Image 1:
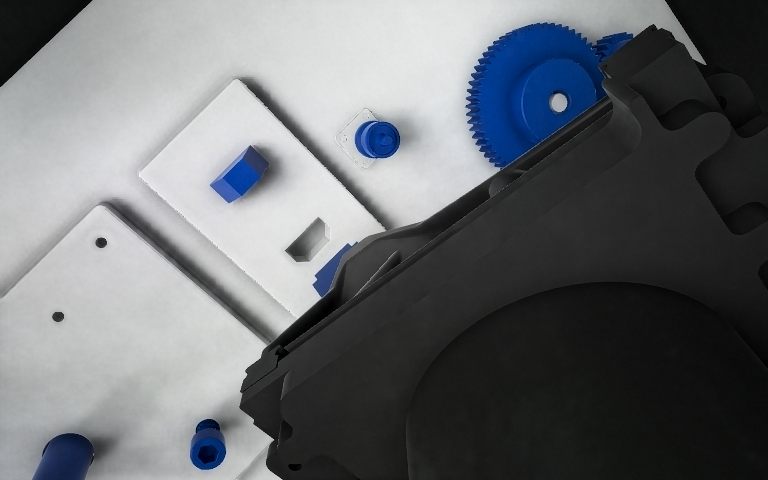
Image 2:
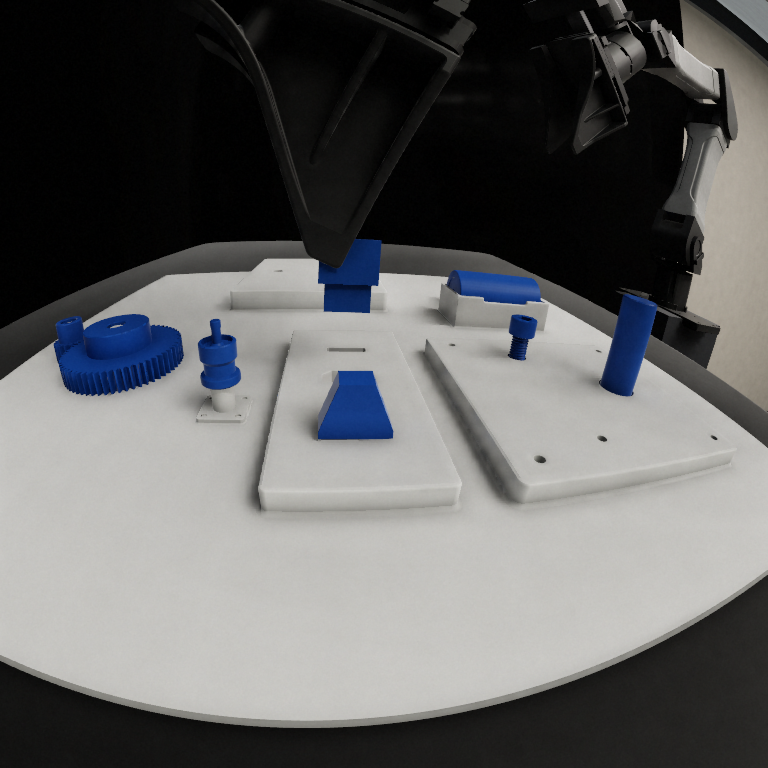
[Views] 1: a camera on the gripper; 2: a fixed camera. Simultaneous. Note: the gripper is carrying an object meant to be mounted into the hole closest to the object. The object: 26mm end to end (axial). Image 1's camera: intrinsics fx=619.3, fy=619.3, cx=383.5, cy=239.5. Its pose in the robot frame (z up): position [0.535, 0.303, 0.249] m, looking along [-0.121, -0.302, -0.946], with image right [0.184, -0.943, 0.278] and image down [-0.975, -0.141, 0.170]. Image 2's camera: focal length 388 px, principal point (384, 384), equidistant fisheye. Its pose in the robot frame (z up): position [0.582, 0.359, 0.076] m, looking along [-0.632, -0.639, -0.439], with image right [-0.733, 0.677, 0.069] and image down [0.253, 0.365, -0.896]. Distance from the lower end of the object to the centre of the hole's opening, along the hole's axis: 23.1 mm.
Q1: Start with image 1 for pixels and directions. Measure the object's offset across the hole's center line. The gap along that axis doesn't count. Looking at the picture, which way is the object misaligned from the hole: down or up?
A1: Down
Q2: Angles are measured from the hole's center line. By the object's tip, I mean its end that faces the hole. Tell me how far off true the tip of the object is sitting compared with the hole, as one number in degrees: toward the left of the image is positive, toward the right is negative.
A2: 3°
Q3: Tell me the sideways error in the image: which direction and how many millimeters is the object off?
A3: Right, 6 mm
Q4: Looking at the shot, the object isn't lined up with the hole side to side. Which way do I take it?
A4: Left
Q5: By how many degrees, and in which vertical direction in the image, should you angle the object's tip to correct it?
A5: 4° down
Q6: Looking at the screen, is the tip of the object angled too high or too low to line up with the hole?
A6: Too high
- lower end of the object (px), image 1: (338, 266)
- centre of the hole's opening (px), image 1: (311, 242)
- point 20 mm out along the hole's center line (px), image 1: (320, 251)
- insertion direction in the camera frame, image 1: [-0.28, -0.17, 0.95]
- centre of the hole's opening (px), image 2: (347, 376)
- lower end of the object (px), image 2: (346, 310)
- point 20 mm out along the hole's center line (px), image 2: (349, 324)
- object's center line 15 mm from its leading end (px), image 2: (348, 269)
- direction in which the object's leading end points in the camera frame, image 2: [-0.07, 0.93, 0.37]
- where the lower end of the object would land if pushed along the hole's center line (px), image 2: (344, 367)
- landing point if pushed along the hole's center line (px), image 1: (326, 254)
